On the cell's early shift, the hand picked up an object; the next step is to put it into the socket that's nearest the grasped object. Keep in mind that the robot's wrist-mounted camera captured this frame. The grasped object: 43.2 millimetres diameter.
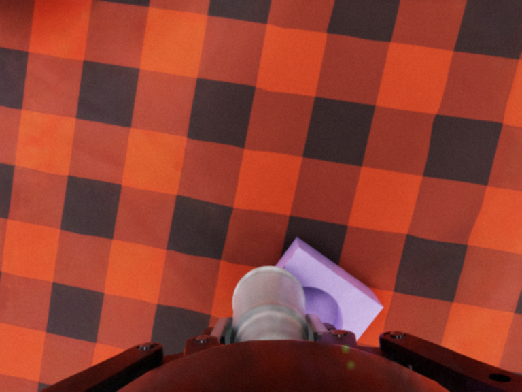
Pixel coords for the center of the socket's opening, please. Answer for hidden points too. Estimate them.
(306, 321)

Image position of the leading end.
(268, 300)

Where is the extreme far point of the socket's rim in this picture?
(307, 355)

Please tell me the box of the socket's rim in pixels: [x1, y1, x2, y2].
[271, 286, 342, 355]

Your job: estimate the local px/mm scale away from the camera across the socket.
1.6

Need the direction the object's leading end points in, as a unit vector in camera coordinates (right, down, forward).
[0.00, -0.09, 1.00]

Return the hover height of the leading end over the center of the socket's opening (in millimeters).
6.2 mm

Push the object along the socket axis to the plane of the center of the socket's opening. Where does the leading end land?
(269, 296)

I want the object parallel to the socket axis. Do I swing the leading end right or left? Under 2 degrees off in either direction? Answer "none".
Right

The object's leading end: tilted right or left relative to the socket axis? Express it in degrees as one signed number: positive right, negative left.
-4

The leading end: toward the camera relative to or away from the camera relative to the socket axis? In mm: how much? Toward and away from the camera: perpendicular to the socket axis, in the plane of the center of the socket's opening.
Toward, 15.3 mm

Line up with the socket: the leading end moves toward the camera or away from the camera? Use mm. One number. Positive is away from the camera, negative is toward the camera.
15.3

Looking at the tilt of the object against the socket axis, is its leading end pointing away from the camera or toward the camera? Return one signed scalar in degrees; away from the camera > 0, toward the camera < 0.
0

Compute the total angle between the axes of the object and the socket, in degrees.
4 degrees
